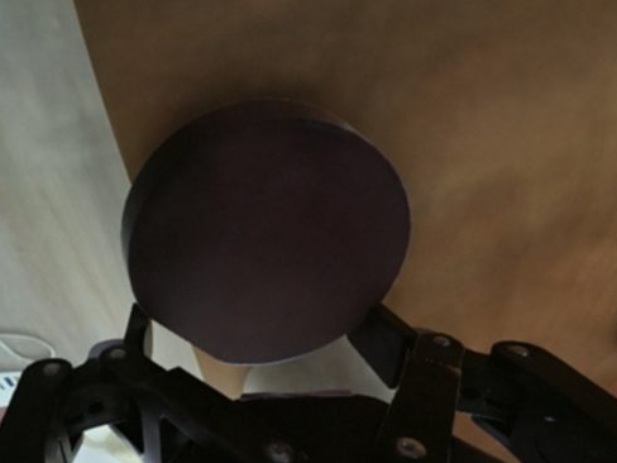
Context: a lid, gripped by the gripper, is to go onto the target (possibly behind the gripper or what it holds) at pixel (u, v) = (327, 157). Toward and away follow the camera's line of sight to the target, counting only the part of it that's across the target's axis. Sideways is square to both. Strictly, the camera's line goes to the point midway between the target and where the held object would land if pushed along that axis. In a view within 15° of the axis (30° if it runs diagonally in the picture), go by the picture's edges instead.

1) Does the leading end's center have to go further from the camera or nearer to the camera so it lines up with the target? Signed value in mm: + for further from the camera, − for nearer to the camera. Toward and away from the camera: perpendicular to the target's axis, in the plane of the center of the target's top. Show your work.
Leading end at (250, 245), target at (327, 157)
Gap along the axis ≈ 14.6 mm
Pushed straight on, it lands at (243, 226)
Its miss has a component of 12.0 px further from the camera
Scale that way ≈ 2.28 px/mm
Offset = 12.0 / 2.28 = 5.3 mm
Final answer: -5.3
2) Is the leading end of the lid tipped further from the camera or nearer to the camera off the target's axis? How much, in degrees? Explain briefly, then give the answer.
If it were straight, the lid would be seen about 35° from end-on
It's seen about 37° from end-on
Its rear end leans 37 - 35 = 2° further from the camera, so its leading end points nearer to the camera
Final answer: Nearer, 2 degrees
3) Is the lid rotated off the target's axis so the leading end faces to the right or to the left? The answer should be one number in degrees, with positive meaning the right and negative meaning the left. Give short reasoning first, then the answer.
Leading end at (250, 245)
10 mm back along its center line: (255, 262)
If it were straight, that would be at (256, 261)
The difference has a component of 0.6 px to the left
At about 2.89 px/mm, that's 0.6 / 2.89 = 0.2 mm
Its rear end leans asin(0.2 / 10) = 1° that way, so its leading end points to the right
Final answer: 1
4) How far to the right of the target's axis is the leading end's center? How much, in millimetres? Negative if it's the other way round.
-38.2
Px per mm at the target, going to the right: 3.1
